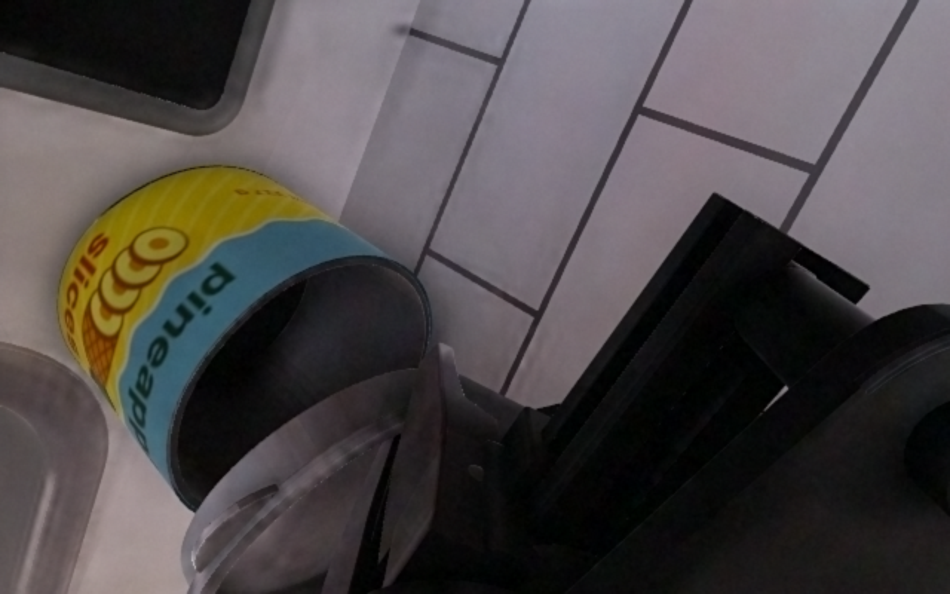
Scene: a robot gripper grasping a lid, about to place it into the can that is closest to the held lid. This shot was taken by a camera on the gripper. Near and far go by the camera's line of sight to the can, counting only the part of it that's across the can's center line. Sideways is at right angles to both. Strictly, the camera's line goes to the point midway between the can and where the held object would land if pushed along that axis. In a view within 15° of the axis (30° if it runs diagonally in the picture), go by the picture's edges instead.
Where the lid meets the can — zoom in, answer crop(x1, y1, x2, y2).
crop(20, 24, 590, 594)
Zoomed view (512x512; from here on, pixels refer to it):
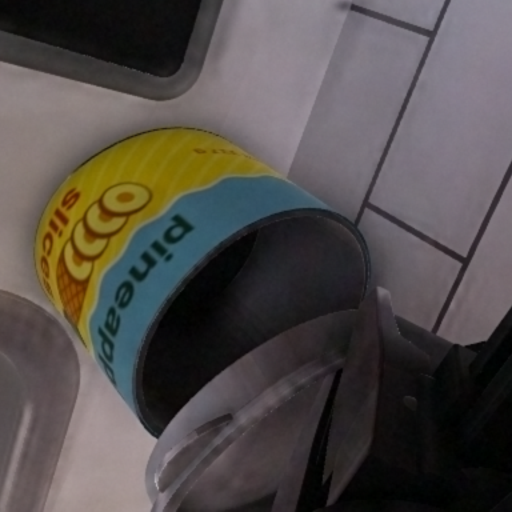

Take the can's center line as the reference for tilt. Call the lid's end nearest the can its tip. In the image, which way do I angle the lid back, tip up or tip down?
Tip down

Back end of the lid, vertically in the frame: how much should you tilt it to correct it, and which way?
11°, up

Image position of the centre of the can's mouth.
[271, 332]

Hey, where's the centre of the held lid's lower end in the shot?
[292, 413]

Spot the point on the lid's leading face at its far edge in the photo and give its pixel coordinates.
[334, 446]

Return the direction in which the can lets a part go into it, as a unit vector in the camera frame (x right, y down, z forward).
[-0.73, -0.46, 0.50]

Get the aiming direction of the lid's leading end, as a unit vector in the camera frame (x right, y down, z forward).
[-0.60, -0.61, 0.52]

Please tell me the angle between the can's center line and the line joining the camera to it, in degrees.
54 degrees

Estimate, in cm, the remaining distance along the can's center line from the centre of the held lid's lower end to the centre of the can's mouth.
1.91 cm

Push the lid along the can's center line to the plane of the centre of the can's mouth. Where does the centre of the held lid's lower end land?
[240, 362]

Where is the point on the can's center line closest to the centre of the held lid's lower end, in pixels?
[324, 380]
